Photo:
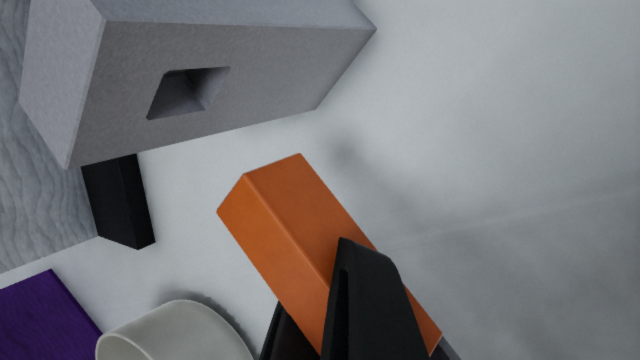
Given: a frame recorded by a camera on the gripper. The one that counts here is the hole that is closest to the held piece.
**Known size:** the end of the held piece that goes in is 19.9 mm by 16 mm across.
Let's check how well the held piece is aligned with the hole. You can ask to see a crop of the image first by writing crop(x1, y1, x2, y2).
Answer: crop(10, 0, 340, 330)
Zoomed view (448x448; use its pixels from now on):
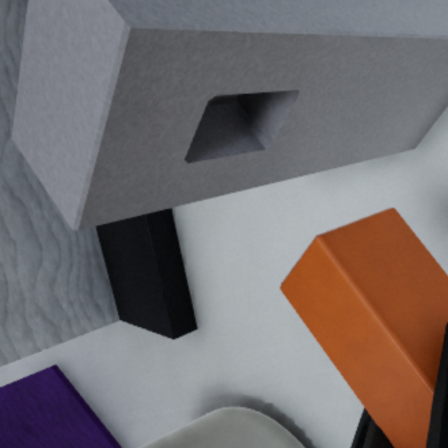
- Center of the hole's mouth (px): (243, 125)
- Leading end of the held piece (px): (336, 244)
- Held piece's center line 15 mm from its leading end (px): (388, 313)
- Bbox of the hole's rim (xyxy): [182, 89, 301, 164]
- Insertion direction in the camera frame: [-0.62, -0.76, 0.19]
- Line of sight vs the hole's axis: 58.9°
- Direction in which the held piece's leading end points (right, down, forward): [-0.61, -0.77, 0.17]
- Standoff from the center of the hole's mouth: 31 mm
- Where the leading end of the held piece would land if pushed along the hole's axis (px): (237, 117)
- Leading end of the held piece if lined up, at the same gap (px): (339, 249)
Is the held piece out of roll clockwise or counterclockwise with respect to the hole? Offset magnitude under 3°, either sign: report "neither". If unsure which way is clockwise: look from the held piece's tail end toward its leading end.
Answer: neither
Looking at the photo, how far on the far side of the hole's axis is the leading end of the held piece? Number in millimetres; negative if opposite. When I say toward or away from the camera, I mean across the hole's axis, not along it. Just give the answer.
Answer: -4
